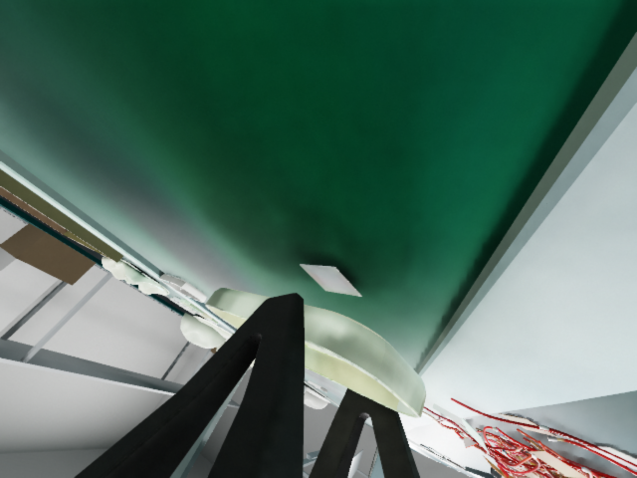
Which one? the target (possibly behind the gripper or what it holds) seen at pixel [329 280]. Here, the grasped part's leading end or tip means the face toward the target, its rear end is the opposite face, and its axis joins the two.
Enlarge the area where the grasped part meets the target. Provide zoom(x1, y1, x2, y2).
zoom(190, 158, 510, 478)
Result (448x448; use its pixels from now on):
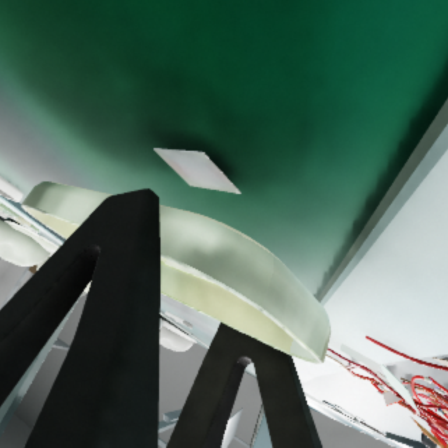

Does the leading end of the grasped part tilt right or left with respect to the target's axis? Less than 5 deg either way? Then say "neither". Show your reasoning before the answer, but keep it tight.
Leading end at [159, 236]
10 mm back along its center line: [143, 268]
If it were straight, that would be at [143, 268]
The difference has a component of 0.4 px left
At about 3.46 px/mm, that's 0.4 / 3.46 = 0.1 mm
Its rear end leans asin(0.1 / 10) = 1° that way, so its leading end points right
Answer: neither

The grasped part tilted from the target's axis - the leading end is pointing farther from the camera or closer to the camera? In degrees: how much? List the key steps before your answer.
If it were straight, the grasped part would be seen about 80° from end-on
It's seen about 79° from end-on
Its rear end leans 80 - 79 = 1° closer to the camera, so its leading end points farther from the camera
Answer: farther, 1 deg
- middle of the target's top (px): [196, 171]
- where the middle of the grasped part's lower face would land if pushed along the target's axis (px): [192, 172]
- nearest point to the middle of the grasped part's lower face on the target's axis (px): [163, 236]
